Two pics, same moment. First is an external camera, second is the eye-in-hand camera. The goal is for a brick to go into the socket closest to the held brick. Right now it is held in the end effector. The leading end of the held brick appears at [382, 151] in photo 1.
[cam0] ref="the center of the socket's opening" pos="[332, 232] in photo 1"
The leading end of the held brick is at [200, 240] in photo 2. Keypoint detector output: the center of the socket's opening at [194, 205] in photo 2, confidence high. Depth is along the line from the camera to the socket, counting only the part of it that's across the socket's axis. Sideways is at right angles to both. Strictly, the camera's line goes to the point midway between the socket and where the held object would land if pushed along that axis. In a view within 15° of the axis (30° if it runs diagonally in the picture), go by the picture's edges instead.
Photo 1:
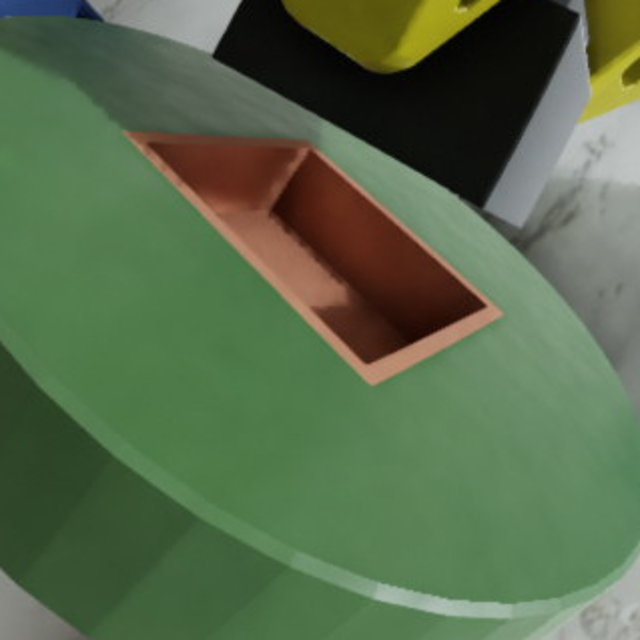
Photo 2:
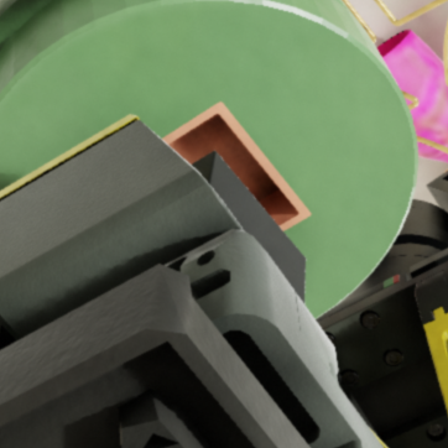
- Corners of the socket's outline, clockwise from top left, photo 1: [144, 142], [309, 148], [488, 306], [366, 365]

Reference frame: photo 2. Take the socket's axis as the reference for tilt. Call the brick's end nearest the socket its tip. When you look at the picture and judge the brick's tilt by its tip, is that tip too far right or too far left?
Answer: The tip is too far right.

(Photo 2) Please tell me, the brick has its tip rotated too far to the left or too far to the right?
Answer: Too far to the right.

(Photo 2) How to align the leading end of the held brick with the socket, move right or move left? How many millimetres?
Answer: Right, 0.4 mm

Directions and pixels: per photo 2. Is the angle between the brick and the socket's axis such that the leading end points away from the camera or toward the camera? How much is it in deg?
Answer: Away, 6.7°

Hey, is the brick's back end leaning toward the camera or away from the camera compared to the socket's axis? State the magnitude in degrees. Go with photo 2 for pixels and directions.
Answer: Toward, 6.7°

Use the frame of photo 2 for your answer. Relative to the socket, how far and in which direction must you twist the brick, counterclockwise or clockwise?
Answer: Twist it 4.0° clockwise.

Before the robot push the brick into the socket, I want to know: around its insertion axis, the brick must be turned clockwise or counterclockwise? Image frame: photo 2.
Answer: Clockwise
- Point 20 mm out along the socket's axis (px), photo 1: [428, 87]
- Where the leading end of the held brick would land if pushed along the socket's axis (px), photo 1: [330, 229]
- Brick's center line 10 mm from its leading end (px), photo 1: [425, 71]
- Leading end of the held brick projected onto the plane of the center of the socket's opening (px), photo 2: [192, 206]
